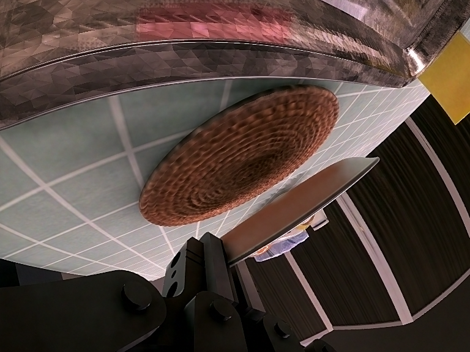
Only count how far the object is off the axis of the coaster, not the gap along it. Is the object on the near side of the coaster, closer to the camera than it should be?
Yes
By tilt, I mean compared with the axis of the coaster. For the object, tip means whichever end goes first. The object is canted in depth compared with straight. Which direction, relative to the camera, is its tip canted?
Toward the camera
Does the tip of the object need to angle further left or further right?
Further right
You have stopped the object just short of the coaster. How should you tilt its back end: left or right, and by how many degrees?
Left, 3°
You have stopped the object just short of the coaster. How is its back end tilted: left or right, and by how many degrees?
Right, 3°
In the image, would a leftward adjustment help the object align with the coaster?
No
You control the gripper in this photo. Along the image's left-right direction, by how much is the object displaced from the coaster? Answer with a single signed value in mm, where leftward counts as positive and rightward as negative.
+1.4 mm
